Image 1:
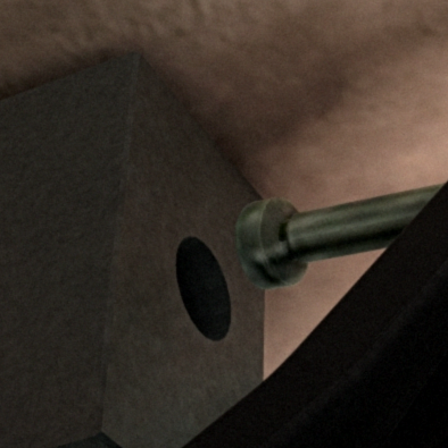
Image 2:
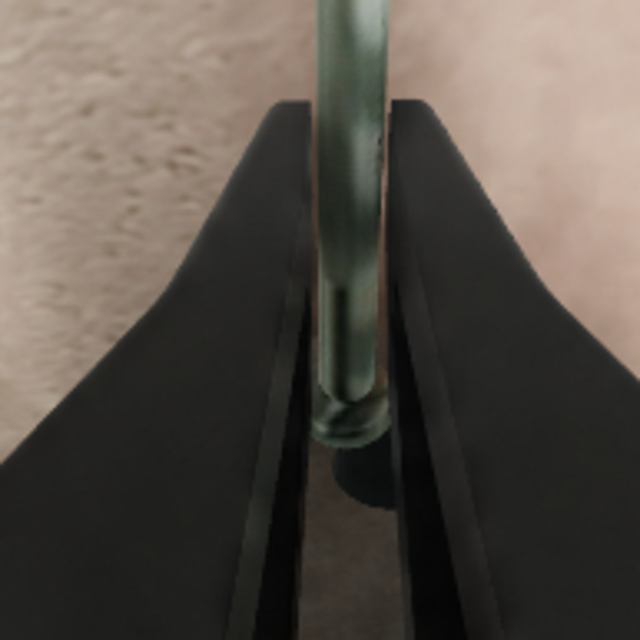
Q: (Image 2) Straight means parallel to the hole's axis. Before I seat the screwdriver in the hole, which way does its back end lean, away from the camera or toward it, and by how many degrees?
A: Toward the camera, by 12.0 degrees.
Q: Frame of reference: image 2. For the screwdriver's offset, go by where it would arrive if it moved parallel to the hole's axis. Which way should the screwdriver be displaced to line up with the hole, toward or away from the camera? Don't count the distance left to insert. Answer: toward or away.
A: away
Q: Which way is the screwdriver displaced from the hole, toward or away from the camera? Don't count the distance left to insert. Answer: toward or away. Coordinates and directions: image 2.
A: toward
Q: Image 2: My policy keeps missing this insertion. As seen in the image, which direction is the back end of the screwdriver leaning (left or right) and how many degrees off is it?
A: Left, 1.5 degrees
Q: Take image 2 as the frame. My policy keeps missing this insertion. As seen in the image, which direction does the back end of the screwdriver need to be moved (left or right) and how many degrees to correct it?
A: Right, 1.5 degrees
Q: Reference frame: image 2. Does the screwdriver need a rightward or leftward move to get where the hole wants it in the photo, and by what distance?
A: Rightward, 5 mm
